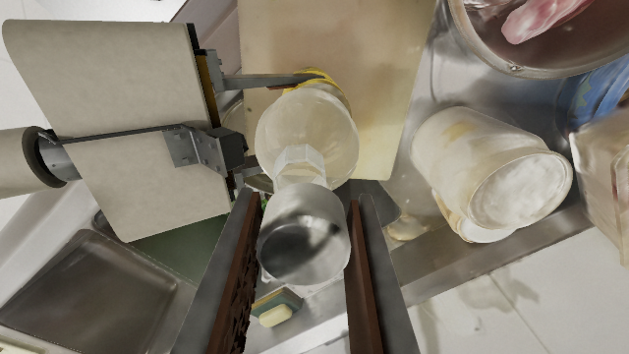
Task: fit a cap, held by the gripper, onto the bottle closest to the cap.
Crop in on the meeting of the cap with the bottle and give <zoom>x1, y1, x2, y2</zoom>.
<zoom>240, 120, 400, 280</zoom>
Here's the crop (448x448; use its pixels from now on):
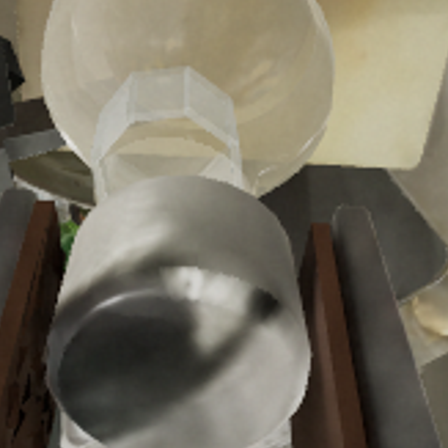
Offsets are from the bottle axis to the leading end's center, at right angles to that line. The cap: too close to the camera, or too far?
Too far
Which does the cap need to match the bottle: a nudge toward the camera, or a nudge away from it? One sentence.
It needs a nudge toward the camera.
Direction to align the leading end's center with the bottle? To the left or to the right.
left
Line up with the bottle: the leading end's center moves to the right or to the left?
left
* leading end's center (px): (182, 269)
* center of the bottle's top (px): (167, 177)
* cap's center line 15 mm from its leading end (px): (179, 352)
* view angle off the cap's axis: 39 degrees
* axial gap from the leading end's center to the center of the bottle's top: 18.0 mm
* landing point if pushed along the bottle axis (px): (182, 195)
